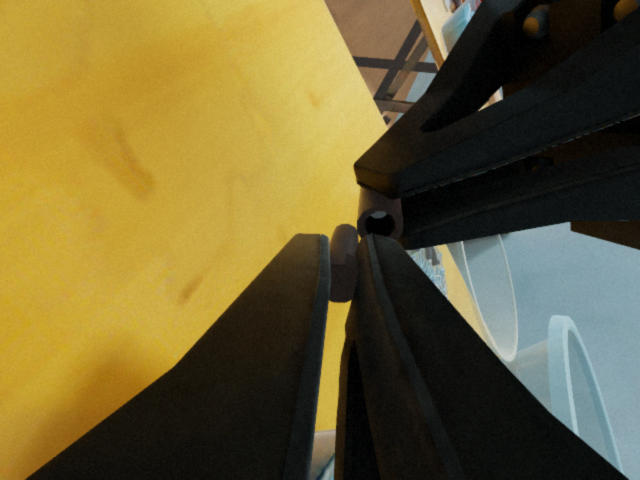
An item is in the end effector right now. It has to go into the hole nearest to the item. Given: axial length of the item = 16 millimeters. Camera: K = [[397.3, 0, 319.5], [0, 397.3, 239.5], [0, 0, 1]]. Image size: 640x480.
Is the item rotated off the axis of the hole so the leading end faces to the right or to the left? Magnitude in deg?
0°

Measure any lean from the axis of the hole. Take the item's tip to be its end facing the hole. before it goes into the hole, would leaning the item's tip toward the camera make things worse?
no

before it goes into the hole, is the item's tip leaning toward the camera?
no

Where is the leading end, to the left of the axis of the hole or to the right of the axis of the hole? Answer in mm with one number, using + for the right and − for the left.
-5.9

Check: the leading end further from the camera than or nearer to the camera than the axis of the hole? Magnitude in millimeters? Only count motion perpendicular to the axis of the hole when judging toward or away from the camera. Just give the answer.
0.3 mm further
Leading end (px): (345, 235)
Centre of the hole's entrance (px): (379, 227)
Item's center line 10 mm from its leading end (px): (341, 263)
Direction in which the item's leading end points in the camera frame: [0.12, -0.44, 0.89]

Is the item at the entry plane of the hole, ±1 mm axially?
No
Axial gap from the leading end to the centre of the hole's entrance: 3.5 mm
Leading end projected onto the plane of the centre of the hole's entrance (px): (347, 226)
